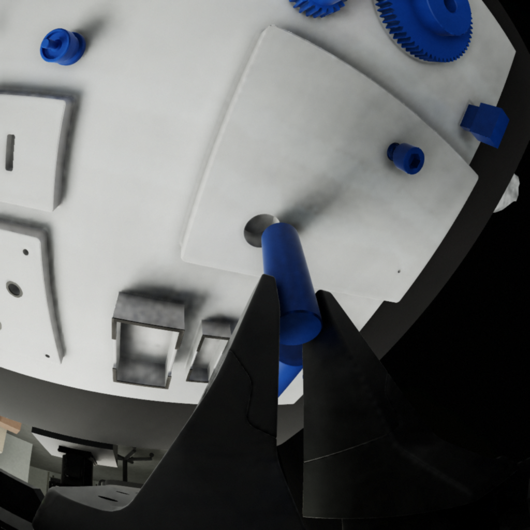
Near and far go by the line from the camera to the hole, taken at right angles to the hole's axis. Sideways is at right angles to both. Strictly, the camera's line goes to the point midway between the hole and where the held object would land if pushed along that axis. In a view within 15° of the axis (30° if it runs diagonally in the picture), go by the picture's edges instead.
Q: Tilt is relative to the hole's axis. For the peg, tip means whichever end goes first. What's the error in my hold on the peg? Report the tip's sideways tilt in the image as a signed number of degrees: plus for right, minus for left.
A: 10°
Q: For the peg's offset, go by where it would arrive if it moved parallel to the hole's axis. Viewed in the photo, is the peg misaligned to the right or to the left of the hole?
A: Right
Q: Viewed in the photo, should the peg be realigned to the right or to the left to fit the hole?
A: Left
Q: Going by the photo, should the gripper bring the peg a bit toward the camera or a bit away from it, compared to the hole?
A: A bit toward the camera, 3.0 mm.
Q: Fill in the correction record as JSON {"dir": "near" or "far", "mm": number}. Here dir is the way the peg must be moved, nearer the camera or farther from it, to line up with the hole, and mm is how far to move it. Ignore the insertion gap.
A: {"dir": "near", "mm": 3.0}
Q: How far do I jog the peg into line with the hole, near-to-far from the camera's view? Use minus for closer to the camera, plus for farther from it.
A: -3.0 mm
